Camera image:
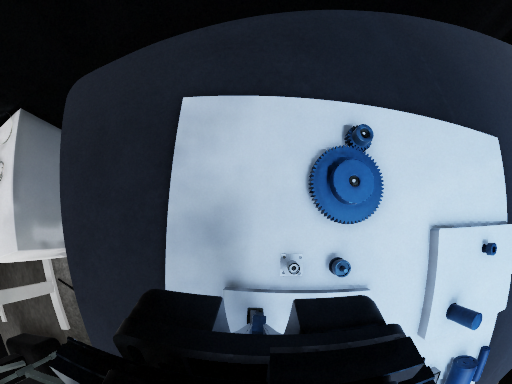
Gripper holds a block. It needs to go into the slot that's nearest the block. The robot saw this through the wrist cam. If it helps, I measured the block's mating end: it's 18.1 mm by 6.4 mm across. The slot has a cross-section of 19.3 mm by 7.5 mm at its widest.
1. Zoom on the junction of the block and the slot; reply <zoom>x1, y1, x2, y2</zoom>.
<zoom>220, 284, 320, 384</zoom>
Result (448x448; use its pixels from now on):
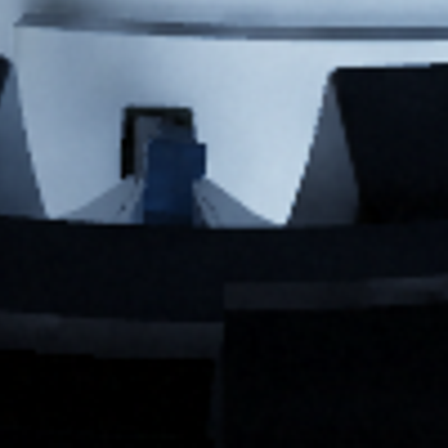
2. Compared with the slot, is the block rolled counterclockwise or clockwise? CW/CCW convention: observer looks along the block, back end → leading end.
clockwise
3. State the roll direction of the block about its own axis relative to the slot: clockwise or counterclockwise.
clockwise
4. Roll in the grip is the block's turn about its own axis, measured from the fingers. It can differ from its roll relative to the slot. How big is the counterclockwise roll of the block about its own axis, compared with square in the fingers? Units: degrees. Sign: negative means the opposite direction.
-7
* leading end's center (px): [169, 172]
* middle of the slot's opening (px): [155, 167]
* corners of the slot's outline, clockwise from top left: [135, 116], [180, 118], [174, 217], [130, 214]
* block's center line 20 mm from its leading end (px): [167, 224]
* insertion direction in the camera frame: [0.04, 0.14, 0.99]
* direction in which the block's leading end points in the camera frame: [0.02, 0.14, 0.99]
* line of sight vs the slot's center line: 24°
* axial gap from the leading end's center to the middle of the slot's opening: 1.0 mm
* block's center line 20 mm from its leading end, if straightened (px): [165, 223]
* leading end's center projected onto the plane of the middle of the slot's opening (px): [169, 169]
